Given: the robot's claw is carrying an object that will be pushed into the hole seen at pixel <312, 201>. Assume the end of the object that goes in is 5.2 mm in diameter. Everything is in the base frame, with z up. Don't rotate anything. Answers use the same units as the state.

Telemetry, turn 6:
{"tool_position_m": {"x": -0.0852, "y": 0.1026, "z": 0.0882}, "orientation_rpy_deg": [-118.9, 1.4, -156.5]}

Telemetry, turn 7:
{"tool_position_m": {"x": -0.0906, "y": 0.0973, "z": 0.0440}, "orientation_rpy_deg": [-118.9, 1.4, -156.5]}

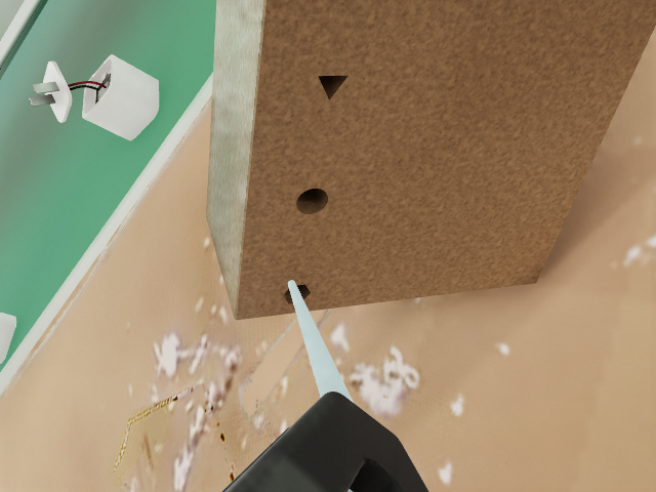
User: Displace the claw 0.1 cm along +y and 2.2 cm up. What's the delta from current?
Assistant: {"x": 0.0000, "y": 0.0010, "z": 0.0220}

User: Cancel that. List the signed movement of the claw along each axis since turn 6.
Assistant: {"x": -0.0054, "y": -0.0053, "z": -0.0442}

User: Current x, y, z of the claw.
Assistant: {"x": -0.0906, "y": 0.0973, "z": 0.0440}

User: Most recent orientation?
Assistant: [-118.9, 1.4, -156.5]
